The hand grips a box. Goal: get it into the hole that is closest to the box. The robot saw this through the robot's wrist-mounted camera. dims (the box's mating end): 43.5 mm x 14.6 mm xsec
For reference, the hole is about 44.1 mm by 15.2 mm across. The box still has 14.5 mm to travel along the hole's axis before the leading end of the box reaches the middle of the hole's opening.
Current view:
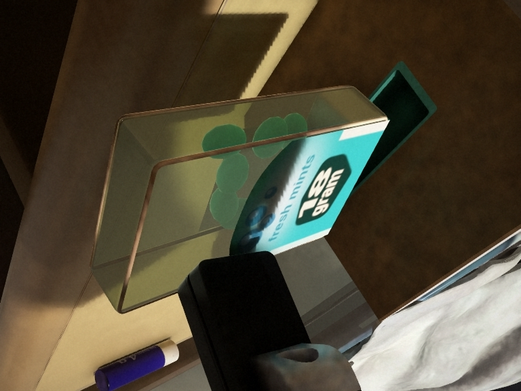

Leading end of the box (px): [339, 164]
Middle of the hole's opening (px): [366, 140]
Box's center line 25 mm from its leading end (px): [273, 182]
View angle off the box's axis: 42.0°
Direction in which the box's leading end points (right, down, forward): [0.74, -0.22, 0.64]
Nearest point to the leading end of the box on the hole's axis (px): [333, 149]
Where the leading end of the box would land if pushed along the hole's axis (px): [371, 154]
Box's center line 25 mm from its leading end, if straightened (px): [273, 183]
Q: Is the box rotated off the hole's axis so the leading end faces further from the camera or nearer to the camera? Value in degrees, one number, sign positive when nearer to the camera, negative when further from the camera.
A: -0.2
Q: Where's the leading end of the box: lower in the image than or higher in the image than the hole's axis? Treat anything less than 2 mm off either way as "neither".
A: Lower
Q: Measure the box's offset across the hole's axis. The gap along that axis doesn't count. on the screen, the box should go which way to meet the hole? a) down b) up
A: b
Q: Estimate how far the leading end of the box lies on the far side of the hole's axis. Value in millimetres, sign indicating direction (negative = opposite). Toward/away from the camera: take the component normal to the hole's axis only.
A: -0.5
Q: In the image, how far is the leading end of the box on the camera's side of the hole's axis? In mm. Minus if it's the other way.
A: 0.5
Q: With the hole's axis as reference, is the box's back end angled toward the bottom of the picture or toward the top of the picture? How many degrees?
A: 0.6° up
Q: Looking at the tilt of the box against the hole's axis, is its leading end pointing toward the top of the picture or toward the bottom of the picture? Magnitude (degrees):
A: 0.6° down
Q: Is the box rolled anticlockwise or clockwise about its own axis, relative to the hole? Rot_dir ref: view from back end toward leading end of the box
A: Anticlockwise
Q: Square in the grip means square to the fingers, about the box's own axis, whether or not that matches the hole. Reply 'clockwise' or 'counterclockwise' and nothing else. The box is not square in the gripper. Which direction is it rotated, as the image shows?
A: counterclockwise
